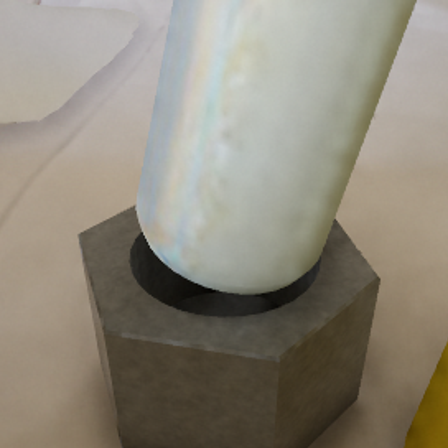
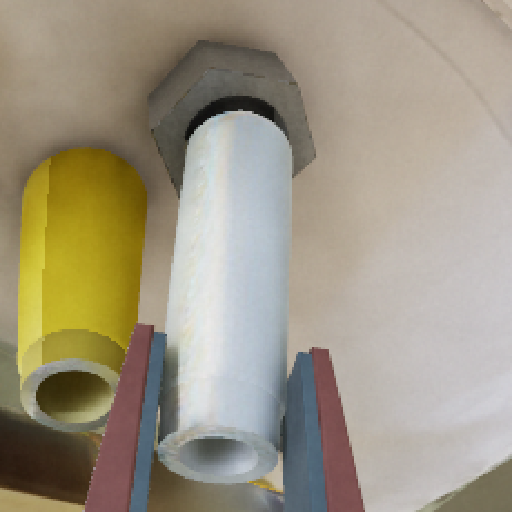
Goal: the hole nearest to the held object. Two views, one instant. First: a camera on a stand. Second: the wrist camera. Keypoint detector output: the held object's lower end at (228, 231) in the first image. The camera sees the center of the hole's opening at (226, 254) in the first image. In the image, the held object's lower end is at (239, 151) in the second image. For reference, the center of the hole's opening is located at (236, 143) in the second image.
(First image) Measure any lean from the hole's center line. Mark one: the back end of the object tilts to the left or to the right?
right

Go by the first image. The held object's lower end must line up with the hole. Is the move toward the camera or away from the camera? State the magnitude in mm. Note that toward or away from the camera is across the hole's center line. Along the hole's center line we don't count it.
toward, 0.6 mm

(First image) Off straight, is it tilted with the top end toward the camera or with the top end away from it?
Top toward

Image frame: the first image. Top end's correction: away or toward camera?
away
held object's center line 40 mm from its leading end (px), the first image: (284, 33)
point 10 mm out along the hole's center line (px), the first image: (226, 211)
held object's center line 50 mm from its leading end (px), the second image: (232, 246)
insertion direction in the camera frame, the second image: [-0.13, -0.74, 0.66]
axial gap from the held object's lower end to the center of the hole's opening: 4.9 mm
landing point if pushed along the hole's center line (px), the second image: (237, 145)
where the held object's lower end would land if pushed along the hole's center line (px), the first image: (228, 252)
